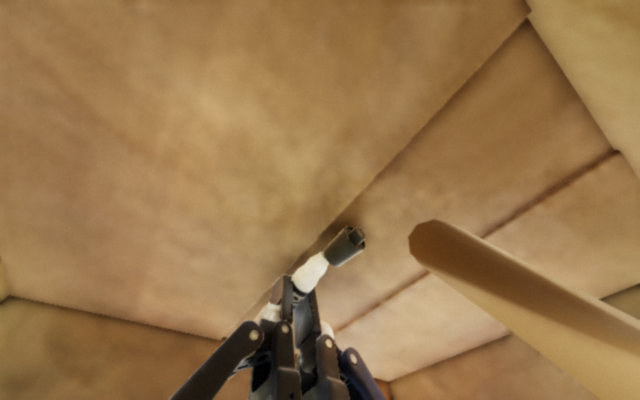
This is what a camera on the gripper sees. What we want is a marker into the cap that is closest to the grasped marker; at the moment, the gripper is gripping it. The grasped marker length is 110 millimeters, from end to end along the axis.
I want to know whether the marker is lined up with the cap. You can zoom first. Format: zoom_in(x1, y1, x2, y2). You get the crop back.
zoom_in(270, 220, 370, 320)
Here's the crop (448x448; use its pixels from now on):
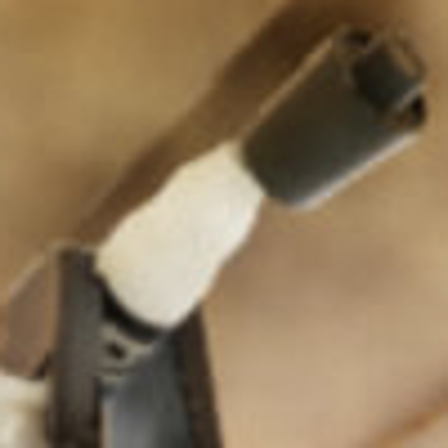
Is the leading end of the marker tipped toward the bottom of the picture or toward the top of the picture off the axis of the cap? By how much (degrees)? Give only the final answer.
Up, 7 degrees
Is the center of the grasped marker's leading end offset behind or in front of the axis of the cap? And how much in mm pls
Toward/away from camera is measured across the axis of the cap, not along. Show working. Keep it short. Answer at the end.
Leading end at (249, 160), cap at (279, 164)
Gap along the axis ≈ 2.7 mm
Pushed straight in, it lands at (260, 150)
Its miss has a component of 6.1 px toward the viewer
Scale that way ≈ 3.67 px/mm
Offset = 6.1 / 3.67 = 1.7 mm
Answer: In front, 1.7 mm
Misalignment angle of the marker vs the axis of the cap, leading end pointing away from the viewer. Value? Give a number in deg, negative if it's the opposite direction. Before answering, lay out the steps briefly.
Leading end at (249, 160)
30 mm back along its center line: (140, 283)
If it were straight, that would be at (138, 256)
The difference has a component of 15.9 px toward the viewer
At about 4.38 px/mm, that's 15.9 / 4.38 = 3.6 mm
Its rear end leans asin(3.6 / 30) = 7° that way, so its leading end points away from the viewer
Answer: +7
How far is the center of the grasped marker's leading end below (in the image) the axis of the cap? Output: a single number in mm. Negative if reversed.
-3.4
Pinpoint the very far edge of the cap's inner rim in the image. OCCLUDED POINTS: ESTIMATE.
(298, 147)
